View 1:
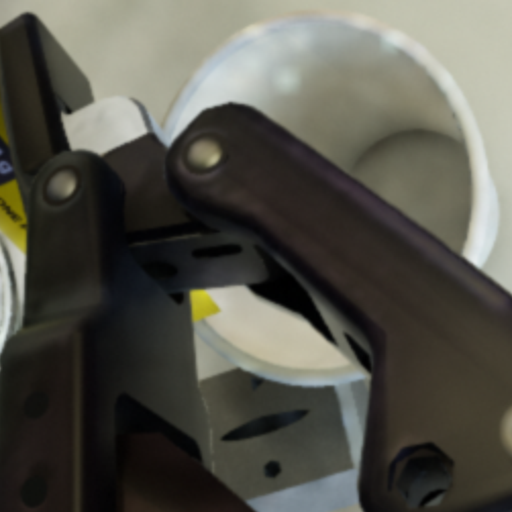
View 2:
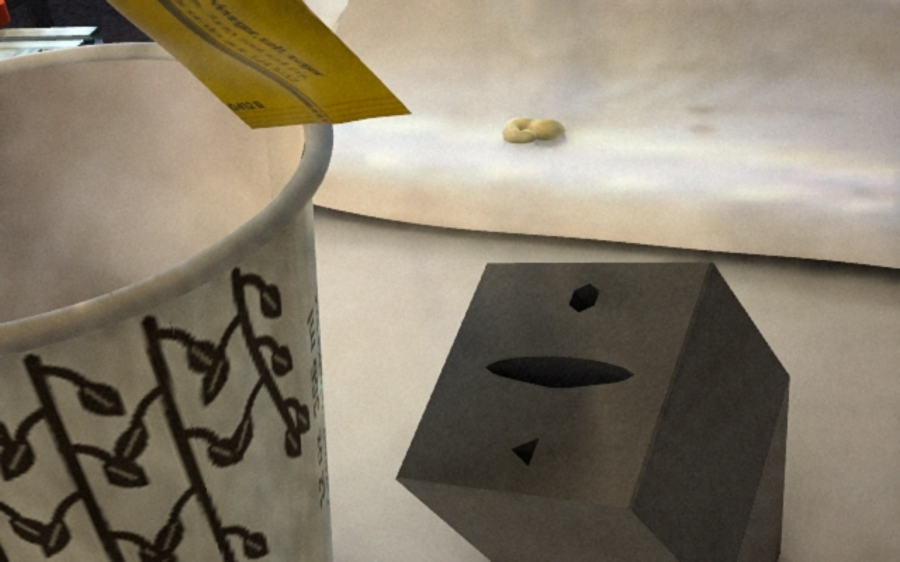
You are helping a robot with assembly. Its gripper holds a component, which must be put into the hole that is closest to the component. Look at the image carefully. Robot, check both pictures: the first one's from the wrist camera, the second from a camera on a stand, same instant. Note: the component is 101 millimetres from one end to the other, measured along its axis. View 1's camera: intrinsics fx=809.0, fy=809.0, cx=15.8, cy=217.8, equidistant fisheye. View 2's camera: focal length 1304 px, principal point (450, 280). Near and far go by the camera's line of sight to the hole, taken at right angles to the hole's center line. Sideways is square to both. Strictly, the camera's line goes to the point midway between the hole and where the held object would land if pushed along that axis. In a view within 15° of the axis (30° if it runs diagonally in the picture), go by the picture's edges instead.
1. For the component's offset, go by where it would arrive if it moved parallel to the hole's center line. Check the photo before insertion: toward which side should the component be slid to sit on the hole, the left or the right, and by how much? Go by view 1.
The right, 3 mm
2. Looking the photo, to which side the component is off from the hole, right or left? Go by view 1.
Left
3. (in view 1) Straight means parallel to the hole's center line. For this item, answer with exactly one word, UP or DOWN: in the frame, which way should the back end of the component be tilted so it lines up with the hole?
DOWN
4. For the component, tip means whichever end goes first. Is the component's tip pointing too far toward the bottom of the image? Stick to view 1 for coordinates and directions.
Yes
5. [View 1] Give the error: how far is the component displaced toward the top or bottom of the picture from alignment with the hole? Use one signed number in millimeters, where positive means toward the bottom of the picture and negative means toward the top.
-3 mm
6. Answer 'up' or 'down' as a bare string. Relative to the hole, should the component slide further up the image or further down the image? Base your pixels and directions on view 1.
down
